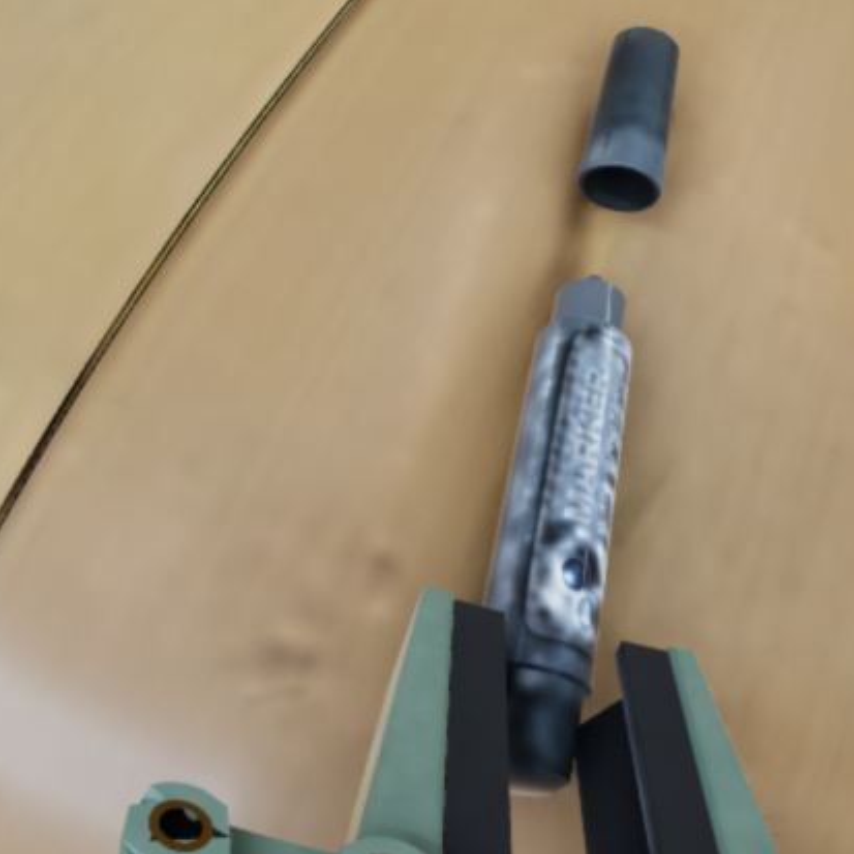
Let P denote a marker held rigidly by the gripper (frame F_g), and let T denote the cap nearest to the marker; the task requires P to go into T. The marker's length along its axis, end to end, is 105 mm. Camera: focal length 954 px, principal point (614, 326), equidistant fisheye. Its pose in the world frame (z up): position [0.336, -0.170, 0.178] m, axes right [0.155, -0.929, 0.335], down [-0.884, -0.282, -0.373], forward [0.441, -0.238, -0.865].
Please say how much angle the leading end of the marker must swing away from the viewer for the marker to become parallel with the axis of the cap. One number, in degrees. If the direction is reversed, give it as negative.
-15
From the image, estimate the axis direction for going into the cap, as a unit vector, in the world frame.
[1.00, 0.00, 0.00]
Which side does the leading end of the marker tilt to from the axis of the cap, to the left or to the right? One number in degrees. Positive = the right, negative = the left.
-1
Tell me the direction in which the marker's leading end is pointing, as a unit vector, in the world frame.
[0.97, -0.04, -0.25]
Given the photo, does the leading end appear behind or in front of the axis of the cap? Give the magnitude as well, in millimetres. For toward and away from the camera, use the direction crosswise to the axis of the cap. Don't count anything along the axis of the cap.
behind, 1.9 mm
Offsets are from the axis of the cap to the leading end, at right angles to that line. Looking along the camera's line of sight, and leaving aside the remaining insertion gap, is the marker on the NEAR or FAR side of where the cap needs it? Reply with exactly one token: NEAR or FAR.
FAR
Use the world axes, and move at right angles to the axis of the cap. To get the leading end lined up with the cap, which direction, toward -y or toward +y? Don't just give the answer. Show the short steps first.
Move to the right ≈ 1.5 mm, along [0.00, -0.97, 0.24]
Move away from the viewer ≈ -1.9 mm, along [0.00, -0.24, -0.97]
y: 1.5 × -0.97 + -1.9 × -0.24 = -1.0 mm
So: -y
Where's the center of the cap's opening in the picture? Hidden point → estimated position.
(619, 189)
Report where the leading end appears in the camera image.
(595, 277)
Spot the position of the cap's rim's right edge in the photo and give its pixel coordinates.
(655, 195)
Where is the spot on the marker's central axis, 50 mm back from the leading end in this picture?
(562, 480)
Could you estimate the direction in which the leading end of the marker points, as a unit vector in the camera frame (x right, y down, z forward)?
[0.10, -0.75, 0.65]
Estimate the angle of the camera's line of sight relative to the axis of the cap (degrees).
56°
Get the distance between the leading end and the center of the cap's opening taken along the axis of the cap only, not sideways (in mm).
21.9 mm
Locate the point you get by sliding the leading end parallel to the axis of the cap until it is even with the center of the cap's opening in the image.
(611, 192)
